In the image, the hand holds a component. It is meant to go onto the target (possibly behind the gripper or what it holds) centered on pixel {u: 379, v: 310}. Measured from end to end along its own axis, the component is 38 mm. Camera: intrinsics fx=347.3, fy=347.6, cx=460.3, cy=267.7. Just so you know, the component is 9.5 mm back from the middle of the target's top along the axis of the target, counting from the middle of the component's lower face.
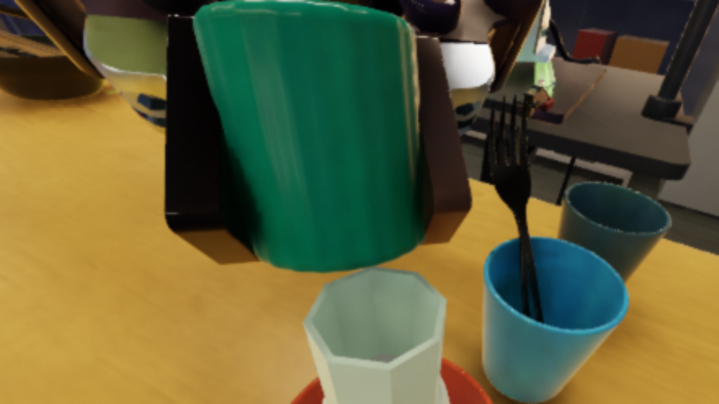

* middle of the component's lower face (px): (347, 239)
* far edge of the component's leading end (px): (347, 216)
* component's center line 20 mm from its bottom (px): (331, 139)
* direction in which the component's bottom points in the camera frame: [0.00, 0.90, 0.44]
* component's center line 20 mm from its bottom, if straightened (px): (334, 146)
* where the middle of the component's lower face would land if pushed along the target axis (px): (351, 273)
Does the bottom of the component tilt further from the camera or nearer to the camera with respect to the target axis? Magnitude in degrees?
15° nearer
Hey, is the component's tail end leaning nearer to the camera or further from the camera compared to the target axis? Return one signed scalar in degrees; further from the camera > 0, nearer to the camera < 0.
15
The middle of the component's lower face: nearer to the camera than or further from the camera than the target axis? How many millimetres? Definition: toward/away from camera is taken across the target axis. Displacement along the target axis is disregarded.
12.5 mm further
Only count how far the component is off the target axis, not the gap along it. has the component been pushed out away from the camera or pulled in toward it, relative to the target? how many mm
pushed out away from the camera, 12.5 mm
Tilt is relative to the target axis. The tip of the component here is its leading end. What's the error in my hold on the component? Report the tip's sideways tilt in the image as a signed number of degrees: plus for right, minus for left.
2°
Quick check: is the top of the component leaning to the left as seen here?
Yes.
